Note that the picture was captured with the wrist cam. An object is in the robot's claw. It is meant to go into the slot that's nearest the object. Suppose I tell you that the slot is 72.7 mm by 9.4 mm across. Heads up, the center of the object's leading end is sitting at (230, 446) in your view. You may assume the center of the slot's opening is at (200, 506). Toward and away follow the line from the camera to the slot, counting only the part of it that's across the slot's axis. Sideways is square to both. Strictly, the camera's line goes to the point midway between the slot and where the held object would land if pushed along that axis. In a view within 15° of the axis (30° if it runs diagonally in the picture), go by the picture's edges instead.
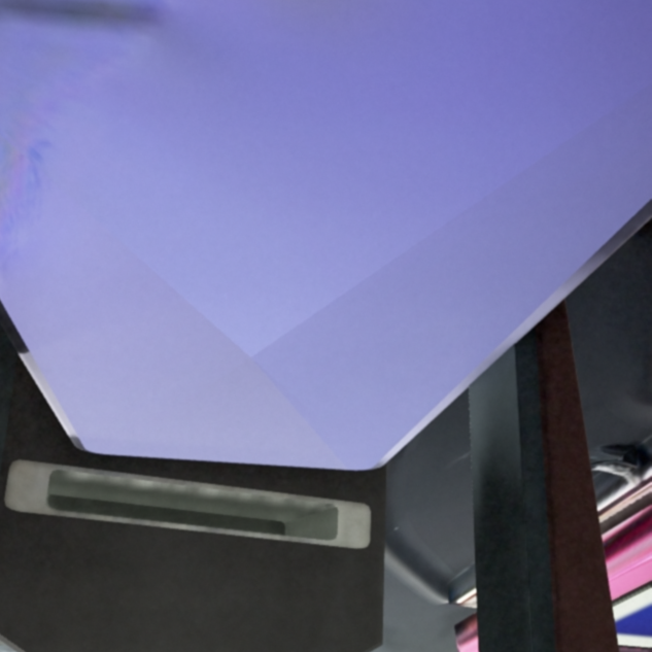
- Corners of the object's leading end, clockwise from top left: (89, 419), (369, 438), (369, 472), (85, 454)
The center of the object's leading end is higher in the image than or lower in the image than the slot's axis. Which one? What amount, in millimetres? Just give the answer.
8.7 mm higher
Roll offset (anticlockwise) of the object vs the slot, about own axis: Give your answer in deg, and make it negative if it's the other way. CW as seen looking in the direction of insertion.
1
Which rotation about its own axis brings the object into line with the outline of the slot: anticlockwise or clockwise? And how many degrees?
1 deg clockwise
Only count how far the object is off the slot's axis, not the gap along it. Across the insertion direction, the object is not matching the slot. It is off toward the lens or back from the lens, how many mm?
Back from the lens, 11.6 mm.
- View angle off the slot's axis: 16 deg
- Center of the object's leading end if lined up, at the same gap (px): (209, 502)
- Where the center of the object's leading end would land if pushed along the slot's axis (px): (220, 453)
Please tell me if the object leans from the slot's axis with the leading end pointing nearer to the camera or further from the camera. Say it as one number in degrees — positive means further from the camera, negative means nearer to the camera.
11
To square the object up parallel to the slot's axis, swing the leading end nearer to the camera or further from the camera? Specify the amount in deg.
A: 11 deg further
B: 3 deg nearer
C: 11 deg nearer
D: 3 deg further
C
